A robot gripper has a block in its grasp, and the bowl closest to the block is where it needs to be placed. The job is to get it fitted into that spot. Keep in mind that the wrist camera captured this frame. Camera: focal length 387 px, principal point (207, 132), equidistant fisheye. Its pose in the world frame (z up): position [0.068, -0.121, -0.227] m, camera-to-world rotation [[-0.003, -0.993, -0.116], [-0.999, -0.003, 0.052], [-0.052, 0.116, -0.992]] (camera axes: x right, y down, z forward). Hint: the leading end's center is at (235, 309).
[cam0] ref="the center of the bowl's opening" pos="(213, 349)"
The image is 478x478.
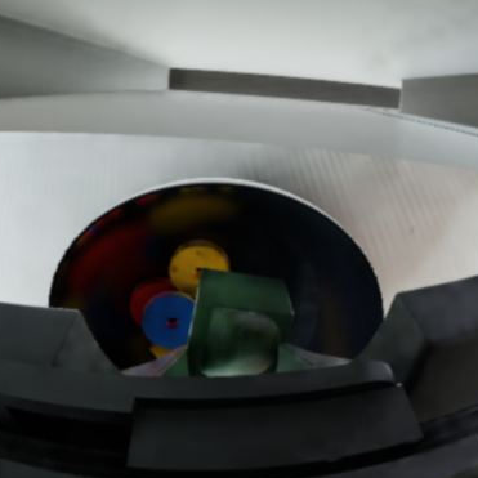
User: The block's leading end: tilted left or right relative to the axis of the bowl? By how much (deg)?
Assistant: 0 degrees
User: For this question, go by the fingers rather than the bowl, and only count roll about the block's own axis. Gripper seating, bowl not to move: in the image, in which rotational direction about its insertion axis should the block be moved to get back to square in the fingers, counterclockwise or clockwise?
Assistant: Counterclockwise
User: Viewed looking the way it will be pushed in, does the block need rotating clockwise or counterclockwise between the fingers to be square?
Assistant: counterclockwise
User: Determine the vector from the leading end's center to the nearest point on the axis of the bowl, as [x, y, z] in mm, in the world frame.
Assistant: [-26.7, 10.0, 0.0]
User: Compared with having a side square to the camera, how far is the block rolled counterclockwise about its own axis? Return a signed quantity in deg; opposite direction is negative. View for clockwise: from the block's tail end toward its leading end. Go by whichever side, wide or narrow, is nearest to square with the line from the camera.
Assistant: -12
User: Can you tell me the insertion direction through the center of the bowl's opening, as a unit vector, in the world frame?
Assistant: [0.00, 0.00, -1.00]
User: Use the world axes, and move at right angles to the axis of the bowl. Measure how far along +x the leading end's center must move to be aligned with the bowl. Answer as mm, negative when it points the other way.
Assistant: -27
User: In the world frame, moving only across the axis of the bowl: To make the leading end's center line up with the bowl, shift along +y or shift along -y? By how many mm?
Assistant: 10 mm +y
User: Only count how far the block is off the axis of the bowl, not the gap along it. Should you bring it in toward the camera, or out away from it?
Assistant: Out away from it
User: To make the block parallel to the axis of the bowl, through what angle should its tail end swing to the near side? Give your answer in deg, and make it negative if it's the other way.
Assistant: -1
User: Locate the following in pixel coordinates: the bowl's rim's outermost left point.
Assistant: (53, 333)
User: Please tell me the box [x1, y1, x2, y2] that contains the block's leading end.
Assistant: [188, 266, 284, 345]
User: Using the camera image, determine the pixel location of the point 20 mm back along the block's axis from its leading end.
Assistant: (235, 333)
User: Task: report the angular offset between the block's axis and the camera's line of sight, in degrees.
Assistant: 32
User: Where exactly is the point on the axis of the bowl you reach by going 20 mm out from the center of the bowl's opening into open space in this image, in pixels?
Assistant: (211, 375)
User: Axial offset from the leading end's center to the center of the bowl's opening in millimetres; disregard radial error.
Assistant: 3 mm
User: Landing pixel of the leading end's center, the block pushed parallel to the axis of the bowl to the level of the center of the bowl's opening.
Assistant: (235, 306)
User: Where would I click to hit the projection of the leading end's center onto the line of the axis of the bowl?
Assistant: (213, 352)
